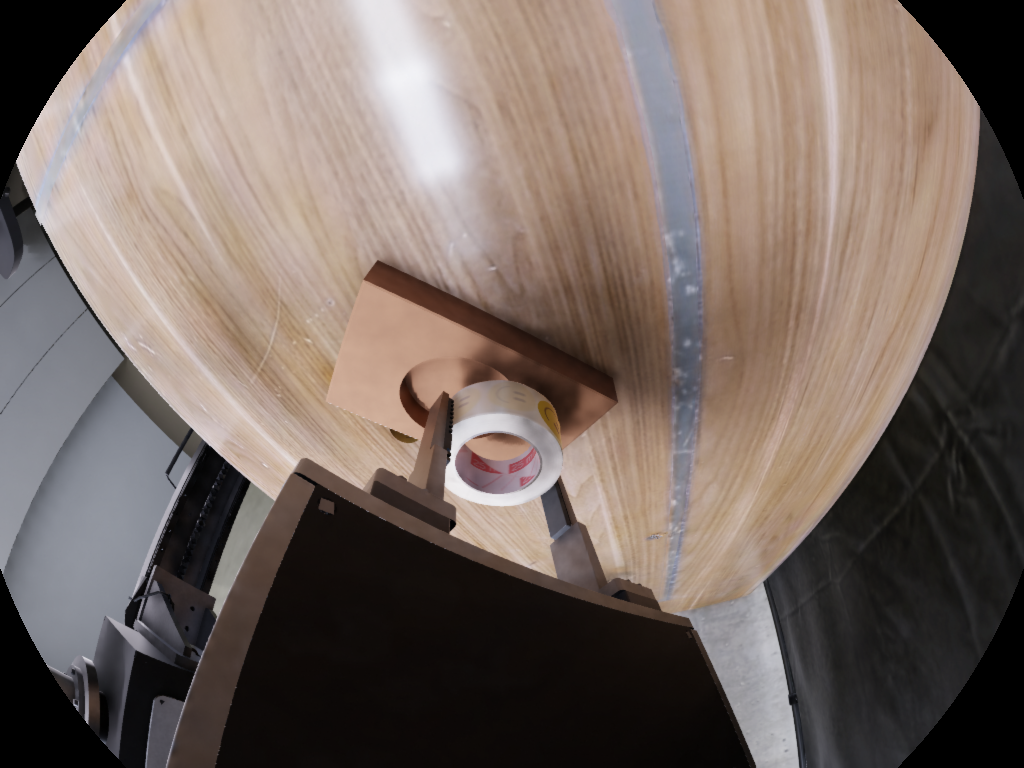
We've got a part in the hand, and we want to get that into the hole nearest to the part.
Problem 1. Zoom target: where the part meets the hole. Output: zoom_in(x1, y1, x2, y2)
zoom_in(310, 160, 640, 490)
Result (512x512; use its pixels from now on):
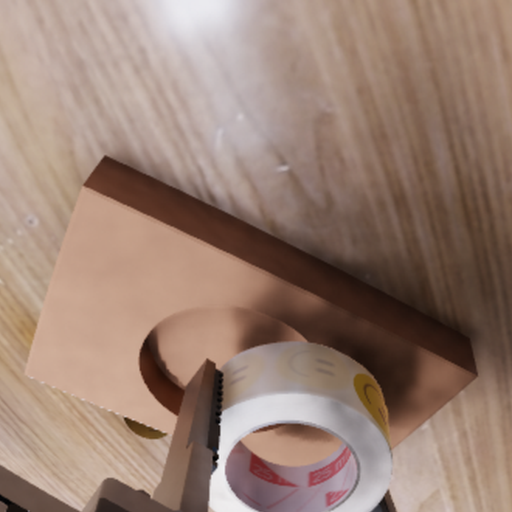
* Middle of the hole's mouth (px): [230, 376]
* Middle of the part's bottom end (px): [295, 417]
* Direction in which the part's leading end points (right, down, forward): [0.01, -0.53, 0.85]
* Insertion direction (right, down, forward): [0.03, -0.70, 0.72]

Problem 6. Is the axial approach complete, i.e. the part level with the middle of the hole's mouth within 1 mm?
No
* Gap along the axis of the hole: 16 mm
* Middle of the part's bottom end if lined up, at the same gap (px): [224, 409]
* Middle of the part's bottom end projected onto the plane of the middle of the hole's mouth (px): [297, 384]

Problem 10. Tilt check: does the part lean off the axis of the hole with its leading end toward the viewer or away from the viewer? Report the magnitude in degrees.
12° away
